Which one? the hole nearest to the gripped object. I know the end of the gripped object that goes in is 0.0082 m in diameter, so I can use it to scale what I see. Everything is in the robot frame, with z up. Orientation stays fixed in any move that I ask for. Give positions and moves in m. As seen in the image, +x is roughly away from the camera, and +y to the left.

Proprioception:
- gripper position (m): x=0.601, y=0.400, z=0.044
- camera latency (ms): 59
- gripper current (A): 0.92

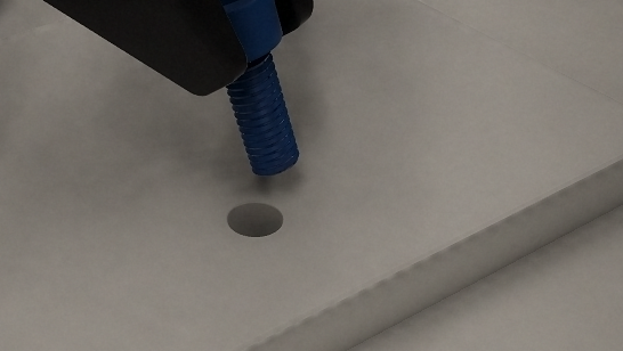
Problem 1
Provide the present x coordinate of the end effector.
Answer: 0.601
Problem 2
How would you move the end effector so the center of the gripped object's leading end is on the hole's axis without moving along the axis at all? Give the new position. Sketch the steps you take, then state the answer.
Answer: Now at x=0.601, y=0.400, z=0.044
Move by x=-0.007, y=0.004, z=0.000
x: 0.601 - 0.007 = 0.594
y: 0.400 + 0.004 = 0.404
z: 0.044 + 0.000 = 0.044
Final answer: x=0.594, y=0.404, z=0.044
